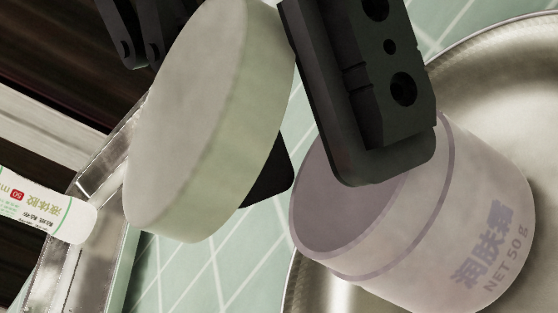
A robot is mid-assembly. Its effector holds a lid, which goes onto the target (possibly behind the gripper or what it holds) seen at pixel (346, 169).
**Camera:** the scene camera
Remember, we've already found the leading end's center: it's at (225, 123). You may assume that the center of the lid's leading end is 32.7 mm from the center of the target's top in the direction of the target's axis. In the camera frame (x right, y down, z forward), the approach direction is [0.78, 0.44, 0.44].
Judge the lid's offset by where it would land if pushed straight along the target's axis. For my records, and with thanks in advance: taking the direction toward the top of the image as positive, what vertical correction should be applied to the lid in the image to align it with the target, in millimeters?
+4 mm

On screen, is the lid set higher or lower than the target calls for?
lower
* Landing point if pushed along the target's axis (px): (341, 186)

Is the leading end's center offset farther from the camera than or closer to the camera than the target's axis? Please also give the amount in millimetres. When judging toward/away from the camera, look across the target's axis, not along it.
2 mm closer

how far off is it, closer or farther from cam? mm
closer, 2 mm
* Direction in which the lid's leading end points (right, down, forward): [0.81, 0.35, 0.46]
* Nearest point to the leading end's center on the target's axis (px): (232, 105)

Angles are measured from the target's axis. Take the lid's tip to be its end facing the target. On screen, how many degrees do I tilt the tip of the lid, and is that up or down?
5.5°, down

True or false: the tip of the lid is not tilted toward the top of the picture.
False
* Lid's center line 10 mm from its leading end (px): (183, 106)
